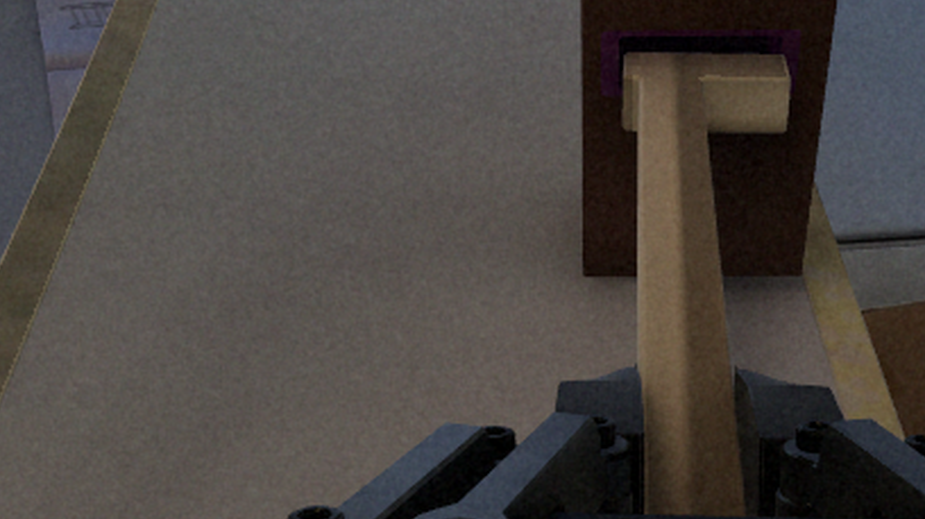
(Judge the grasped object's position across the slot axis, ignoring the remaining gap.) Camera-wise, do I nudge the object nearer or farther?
nearer
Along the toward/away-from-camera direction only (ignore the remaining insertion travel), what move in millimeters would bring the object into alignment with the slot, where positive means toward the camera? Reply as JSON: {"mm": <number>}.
{"mm": 3.4}
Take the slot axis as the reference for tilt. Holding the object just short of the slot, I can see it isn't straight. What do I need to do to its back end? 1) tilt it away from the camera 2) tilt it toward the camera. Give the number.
1
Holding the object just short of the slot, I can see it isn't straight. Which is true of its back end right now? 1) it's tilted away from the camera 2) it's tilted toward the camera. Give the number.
2
